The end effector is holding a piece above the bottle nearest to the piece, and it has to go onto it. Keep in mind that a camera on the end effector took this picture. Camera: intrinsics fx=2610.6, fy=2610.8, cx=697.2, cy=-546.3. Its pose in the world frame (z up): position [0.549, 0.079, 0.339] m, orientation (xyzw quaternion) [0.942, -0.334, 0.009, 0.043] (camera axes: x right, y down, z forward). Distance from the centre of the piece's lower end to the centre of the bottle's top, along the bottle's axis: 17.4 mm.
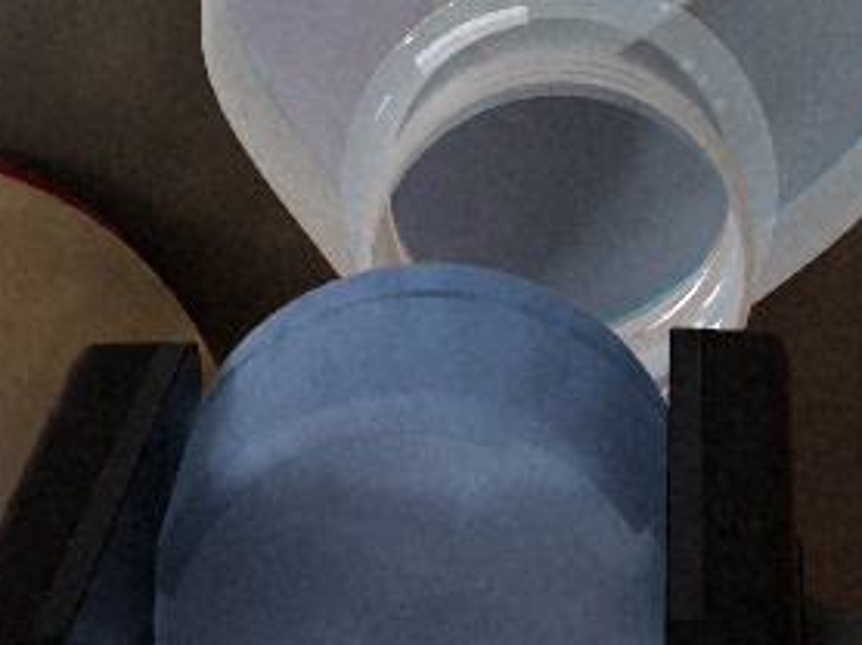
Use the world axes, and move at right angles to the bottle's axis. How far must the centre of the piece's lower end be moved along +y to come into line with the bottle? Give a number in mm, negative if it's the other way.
1
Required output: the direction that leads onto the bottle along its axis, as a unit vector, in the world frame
[0.00, 0.00, -1.00]
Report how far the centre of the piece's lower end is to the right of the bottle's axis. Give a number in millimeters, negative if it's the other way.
-7
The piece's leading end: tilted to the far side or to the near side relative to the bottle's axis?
Near side
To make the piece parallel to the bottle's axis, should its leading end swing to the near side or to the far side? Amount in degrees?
Far side, 6 deg
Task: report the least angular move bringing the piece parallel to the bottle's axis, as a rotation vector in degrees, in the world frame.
[-4, 5, 0]
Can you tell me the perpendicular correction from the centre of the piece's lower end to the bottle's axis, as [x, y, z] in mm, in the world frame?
[9.9, 0.5, 0.0]
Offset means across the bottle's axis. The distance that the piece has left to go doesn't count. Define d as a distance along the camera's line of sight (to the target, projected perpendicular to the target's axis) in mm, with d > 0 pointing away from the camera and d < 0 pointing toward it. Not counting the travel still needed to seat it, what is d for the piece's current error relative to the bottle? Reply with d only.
7
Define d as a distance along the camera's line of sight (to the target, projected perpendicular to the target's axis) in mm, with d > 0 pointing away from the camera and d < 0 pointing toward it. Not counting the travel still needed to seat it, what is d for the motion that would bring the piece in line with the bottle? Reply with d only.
-7
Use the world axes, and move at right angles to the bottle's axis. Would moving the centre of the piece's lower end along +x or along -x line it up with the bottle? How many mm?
+x, 10 mm
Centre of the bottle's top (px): x=557, y=274
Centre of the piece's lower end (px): x=435, y=492
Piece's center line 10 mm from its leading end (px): x=420, y=592
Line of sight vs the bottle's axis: 22 deg
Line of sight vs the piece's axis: 33 deg
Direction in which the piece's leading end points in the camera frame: [-0.02, -0.19, 0.98]
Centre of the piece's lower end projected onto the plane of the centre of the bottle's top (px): x=449, y=371
